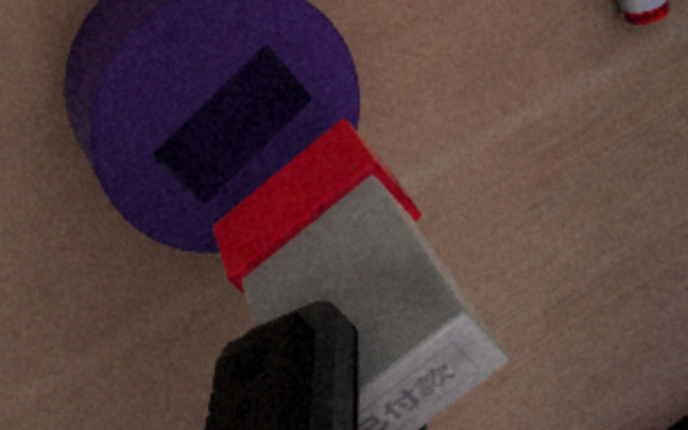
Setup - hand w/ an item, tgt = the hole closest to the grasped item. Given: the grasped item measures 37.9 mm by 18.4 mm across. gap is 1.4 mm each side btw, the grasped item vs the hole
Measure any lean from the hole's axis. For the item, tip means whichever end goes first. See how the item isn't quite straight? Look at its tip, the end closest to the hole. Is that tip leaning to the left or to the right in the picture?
Right
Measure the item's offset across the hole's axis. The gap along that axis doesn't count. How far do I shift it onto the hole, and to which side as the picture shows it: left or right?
1.3 mm to the left
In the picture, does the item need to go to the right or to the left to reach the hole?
It needs to go to the left.
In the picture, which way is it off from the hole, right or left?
right
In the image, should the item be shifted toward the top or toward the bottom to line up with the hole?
Toward the top
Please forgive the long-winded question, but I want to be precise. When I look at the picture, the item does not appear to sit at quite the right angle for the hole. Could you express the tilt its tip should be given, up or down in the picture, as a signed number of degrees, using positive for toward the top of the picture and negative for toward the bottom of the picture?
-5°
